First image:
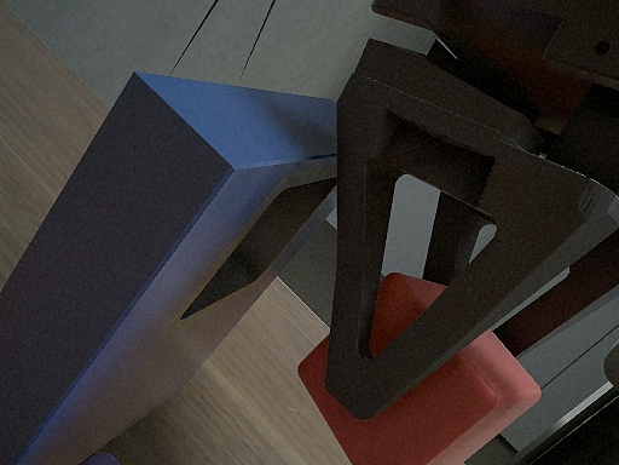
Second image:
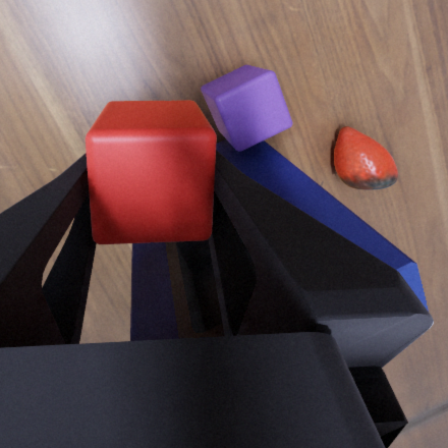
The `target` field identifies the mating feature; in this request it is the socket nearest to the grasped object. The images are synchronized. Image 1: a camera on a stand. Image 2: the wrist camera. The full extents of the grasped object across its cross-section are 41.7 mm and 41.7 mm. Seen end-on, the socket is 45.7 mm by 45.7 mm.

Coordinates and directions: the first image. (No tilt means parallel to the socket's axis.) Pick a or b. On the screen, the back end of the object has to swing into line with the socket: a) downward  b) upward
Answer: b
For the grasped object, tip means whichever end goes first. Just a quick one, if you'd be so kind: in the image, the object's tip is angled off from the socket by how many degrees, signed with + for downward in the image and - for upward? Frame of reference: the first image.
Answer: -10°
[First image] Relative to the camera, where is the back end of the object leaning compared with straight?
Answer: Toward the camera
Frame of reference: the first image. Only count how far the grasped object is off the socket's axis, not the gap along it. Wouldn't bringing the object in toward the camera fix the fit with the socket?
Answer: Yes
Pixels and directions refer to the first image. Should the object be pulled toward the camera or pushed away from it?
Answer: pulled
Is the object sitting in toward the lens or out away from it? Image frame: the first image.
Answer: out
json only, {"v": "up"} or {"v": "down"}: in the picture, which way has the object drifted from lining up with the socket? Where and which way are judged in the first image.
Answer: {"v": "up"}
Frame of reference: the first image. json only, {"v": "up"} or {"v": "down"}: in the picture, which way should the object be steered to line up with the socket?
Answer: {"v": "down"}
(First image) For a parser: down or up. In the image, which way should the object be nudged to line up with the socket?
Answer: down
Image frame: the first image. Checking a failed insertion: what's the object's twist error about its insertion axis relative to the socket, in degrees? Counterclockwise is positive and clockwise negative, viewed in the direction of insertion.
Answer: -4°
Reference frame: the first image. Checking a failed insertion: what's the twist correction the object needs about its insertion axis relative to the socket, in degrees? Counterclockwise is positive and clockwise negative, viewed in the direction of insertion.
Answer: 4°
